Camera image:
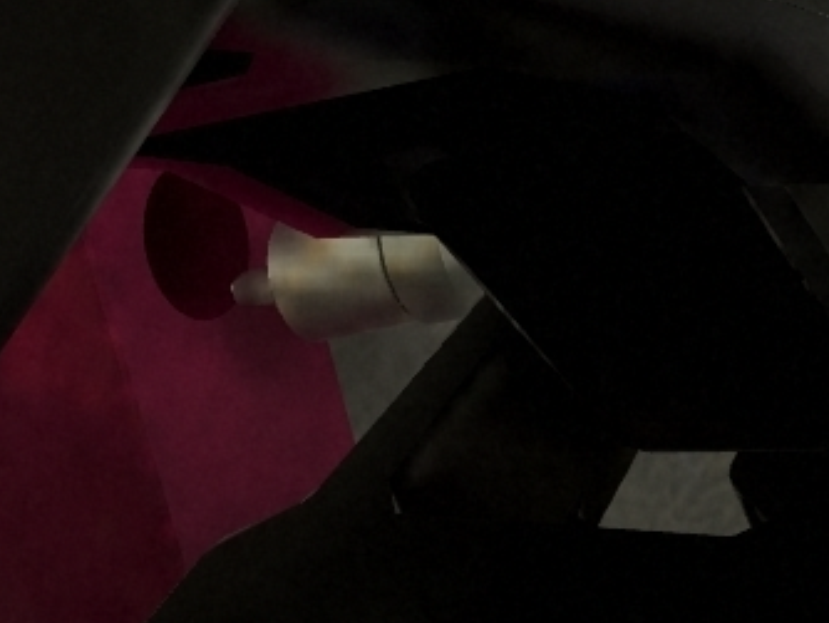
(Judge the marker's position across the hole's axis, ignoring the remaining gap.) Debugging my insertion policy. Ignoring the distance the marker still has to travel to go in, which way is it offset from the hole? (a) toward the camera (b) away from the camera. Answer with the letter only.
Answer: b
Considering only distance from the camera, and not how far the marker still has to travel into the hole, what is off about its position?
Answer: It is too far from the camera
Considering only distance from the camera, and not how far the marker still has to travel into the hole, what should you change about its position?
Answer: Move it closer to the camera
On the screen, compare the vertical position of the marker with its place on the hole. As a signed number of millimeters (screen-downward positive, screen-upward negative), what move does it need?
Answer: -5.2 mm
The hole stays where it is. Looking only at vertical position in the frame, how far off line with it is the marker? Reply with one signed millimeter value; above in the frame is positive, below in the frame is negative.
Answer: -5.2 mm
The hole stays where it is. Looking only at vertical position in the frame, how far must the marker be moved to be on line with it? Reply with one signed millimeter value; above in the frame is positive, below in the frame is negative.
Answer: +5.2 mm
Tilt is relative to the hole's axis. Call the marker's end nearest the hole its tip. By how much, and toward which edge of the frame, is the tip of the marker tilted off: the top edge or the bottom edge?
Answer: 4° toward the bottom edge
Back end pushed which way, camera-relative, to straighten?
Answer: Toward the camera.
